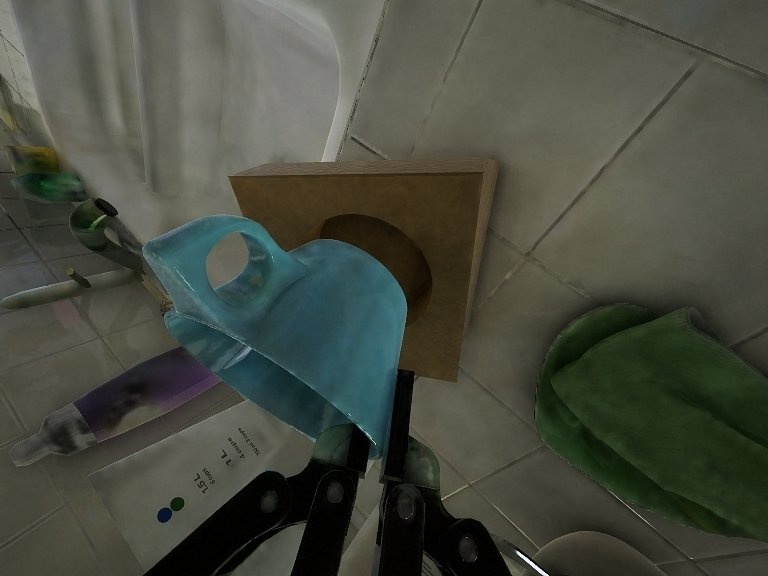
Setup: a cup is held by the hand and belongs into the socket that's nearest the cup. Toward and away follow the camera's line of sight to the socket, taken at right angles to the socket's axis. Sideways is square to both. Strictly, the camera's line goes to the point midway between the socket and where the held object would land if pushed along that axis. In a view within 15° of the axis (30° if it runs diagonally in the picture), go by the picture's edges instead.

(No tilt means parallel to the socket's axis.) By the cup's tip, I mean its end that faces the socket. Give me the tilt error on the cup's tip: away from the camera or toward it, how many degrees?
Toward the camera, 14°
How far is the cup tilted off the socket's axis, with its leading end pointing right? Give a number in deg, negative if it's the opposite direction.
4
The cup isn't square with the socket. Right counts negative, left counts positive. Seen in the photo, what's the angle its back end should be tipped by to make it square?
-4°
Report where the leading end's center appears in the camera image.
[351, 289]
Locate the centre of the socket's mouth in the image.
[363, 281]
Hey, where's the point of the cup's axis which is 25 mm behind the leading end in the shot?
[325, 323]
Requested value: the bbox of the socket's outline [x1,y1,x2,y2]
[300, 213, 432, 332]
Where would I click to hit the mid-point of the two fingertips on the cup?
[391, 376]
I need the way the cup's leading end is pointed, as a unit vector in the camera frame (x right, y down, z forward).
[0.42, -0.66, 0.62]
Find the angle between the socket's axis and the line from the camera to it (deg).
39 degrees
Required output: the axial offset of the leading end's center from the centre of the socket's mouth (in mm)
12.2 mm
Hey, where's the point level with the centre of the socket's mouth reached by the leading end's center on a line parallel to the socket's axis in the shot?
[358, 277]
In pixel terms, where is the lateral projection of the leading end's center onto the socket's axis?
[355, 293]
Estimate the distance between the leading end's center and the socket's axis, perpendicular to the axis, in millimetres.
3.4 mm
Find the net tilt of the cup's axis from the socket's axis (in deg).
14 degrees
